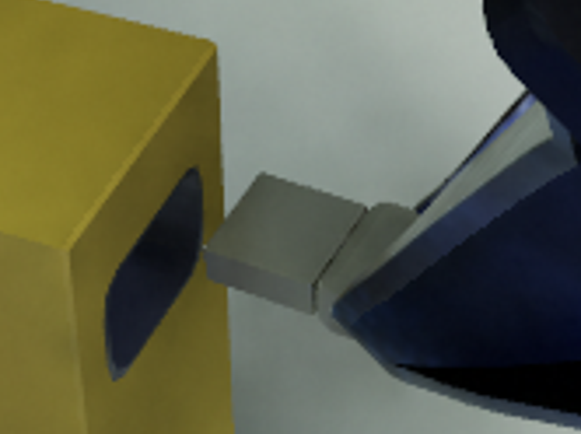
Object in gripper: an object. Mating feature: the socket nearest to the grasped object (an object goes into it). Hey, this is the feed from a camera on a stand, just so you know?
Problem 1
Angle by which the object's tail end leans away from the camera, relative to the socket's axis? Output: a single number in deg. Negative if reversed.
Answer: -3

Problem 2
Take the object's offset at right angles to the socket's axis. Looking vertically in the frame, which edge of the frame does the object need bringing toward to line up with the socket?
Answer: The bottom edge

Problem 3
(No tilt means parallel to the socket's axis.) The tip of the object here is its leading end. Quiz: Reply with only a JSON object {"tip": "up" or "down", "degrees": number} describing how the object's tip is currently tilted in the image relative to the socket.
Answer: {"tip": "up", "degrees": 3}

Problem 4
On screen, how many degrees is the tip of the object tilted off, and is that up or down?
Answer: 3°, up

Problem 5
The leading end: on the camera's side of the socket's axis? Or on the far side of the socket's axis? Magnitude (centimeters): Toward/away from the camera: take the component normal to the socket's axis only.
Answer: far side, 0.5 cm
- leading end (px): (232, 224)
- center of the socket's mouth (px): (155, 273)
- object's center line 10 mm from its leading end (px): (323, 254)
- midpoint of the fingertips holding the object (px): (422, 293)
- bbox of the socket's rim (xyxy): [105, 162, 201, 385]
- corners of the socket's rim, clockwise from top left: (196, 162), (201, 257), (114, 385), (105, 290)
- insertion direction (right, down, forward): [-0.87, -0.28, 0.41]

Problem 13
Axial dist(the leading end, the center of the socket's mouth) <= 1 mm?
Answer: no
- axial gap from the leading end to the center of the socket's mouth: 0.4 cm
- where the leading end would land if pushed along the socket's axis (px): (191, 213)
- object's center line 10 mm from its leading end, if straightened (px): (326, 250)
